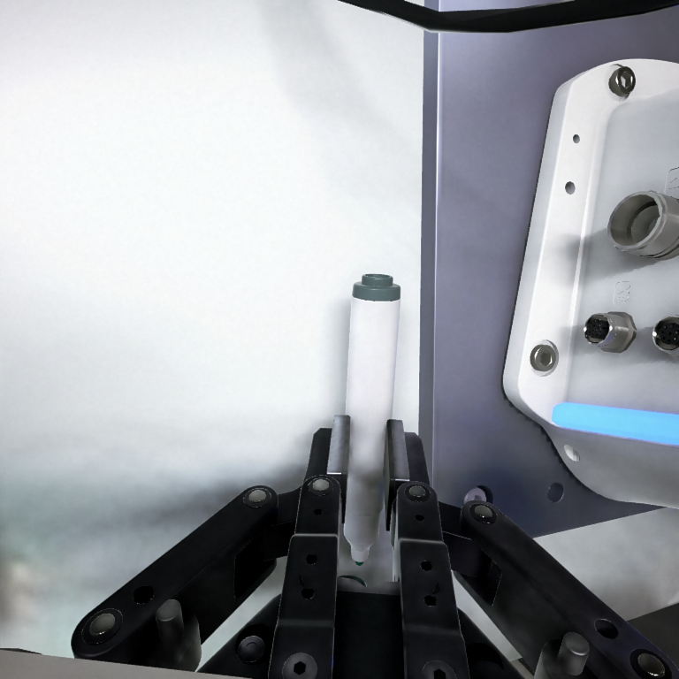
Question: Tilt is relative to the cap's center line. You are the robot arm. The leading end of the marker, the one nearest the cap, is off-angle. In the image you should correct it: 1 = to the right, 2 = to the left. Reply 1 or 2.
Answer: 1
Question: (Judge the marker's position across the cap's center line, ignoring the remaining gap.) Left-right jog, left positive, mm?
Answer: 5.3 mm
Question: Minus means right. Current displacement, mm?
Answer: -5.3 mm
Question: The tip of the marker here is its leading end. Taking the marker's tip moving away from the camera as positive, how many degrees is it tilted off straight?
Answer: 11°
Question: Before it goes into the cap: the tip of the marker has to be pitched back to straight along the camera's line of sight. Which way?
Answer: Toward the lens
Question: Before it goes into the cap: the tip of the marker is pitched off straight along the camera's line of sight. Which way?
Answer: Away from the lens
